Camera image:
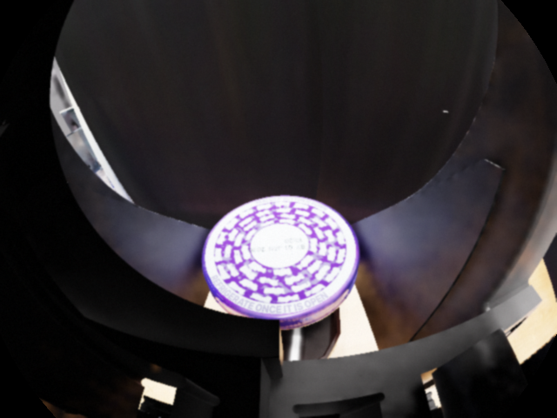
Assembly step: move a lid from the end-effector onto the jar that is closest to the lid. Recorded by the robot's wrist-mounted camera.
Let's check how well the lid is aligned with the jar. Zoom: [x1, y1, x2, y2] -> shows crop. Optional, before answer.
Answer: [120, 108, 430, 418]
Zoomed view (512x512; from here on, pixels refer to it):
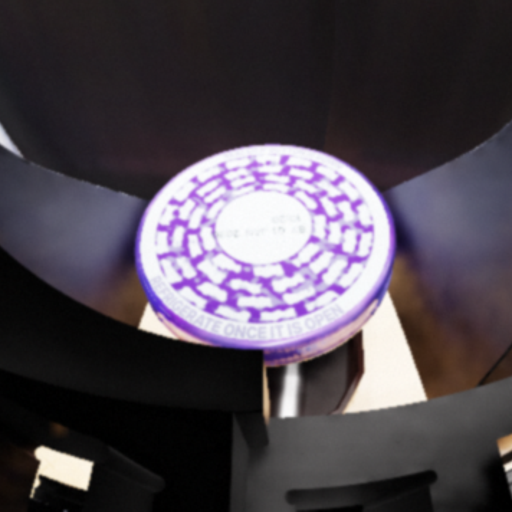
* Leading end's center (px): (265, 244)
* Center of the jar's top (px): (276, 353)
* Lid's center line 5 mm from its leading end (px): (264, 232)
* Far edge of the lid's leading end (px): (257, 165)
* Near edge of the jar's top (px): (285, 440)
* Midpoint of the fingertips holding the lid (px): (263, 216)
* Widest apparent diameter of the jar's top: 178 px
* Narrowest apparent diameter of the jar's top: 165 px
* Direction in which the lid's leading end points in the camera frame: [0.07, 0.77, 0.63]
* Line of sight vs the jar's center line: 10 degrees

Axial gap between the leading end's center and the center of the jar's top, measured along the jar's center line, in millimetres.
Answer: Unclear from nearly end-on: roughly 28 to 41 mm. A look from the side would help.
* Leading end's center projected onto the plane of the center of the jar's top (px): (270, 293)

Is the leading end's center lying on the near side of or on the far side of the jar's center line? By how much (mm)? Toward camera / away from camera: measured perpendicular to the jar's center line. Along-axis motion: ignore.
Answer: 22.0 mm to the far side

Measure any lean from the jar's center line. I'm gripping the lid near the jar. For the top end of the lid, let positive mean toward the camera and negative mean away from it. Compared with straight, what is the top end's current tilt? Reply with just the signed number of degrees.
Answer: -10

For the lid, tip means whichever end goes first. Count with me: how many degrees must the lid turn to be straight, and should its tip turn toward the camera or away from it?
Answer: 10 degrees, away from the camera.
